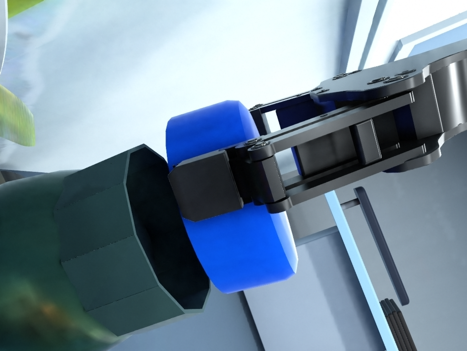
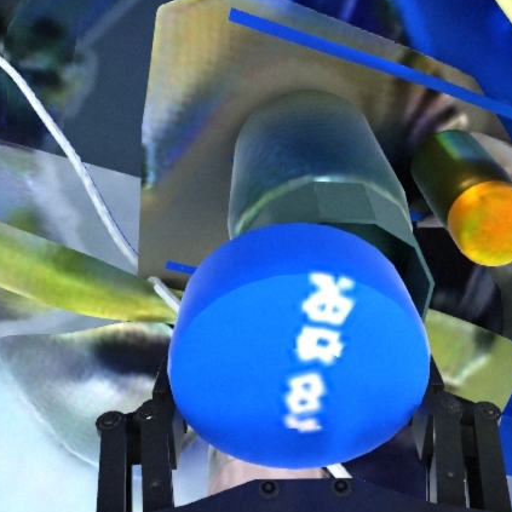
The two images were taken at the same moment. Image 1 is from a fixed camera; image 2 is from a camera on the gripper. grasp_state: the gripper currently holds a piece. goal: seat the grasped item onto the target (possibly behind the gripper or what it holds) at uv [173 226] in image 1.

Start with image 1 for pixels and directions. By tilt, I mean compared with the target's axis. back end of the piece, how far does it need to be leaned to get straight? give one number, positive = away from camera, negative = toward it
-3°
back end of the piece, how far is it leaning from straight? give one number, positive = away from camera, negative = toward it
+3°
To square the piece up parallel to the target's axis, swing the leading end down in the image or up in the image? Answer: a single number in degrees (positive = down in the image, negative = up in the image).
4
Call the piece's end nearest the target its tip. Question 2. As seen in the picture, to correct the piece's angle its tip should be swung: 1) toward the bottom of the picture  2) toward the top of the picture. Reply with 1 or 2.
1
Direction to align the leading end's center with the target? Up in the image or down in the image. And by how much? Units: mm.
4.0 mm down
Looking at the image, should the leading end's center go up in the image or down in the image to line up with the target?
down
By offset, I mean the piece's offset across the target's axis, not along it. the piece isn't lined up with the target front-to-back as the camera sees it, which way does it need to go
forward, toward the camera
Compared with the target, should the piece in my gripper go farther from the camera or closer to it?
It should go closer to the camera.
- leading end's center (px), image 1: (203, 203)
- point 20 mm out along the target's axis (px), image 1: (221, 207)
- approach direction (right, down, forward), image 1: [-0.91, 0.36, 0.18]
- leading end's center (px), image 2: (295, 323)
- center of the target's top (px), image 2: (336, 301)
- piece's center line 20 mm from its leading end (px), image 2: (298, 366)
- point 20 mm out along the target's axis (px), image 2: (345, 343)
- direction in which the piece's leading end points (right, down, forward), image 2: [-0.04, -0.44, 0.90]
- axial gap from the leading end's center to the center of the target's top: 10.1 mm
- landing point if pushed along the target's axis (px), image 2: (293, 303)
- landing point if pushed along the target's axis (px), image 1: (180, 212)
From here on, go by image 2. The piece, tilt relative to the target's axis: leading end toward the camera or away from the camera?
away
